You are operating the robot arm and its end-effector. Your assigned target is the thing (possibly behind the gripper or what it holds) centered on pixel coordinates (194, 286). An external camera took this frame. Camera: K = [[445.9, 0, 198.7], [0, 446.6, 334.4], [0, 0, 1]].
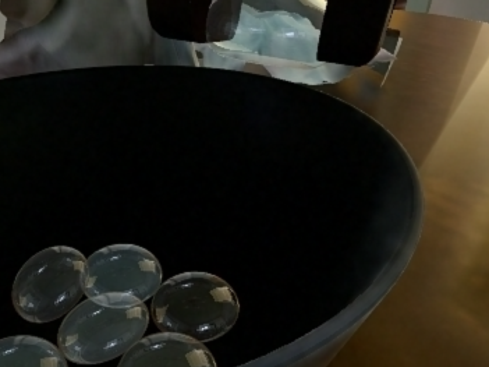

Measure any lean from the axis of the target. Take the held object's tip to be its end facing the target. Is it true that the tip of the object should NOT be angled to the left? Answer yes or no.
yes
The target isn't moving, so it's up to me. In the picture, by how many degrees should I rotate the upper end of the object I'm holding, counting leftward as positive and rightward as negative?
7°
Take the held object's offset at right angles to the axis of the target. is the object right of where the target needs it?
yes
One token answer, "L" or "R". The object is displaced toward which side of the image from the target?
R
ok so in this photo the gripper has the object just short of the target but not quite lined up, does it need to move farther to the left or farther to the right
farther to the left
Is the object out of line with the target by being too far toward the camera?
No
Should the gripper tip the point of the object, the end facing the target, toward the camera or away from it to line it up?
Away from it
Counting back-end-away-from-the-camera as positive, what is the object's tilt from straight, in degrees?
10 degrees
